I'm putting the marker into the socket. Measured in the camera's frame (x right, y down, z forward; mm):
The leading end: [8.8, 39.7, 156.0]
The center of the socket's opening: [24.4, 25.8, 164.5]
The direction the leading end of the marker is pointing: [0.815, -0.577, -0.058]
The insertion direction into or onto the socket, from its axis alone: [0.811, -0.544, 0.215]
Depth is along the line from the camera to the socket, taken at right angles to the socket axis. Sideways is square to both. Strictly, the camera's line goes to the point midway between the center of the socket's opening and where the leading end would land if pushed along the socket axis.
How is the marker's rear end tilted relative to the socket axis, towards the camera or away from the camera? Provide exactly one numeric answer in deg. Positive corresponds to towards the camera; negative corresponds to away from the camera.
-16

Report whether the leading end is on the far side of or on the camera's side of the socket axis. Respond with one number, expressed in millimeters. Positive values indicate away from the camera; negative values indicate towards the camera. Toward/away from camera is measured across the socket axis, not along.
-3.1

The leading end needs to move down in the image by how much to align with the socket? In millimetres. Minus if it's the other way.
-3.6
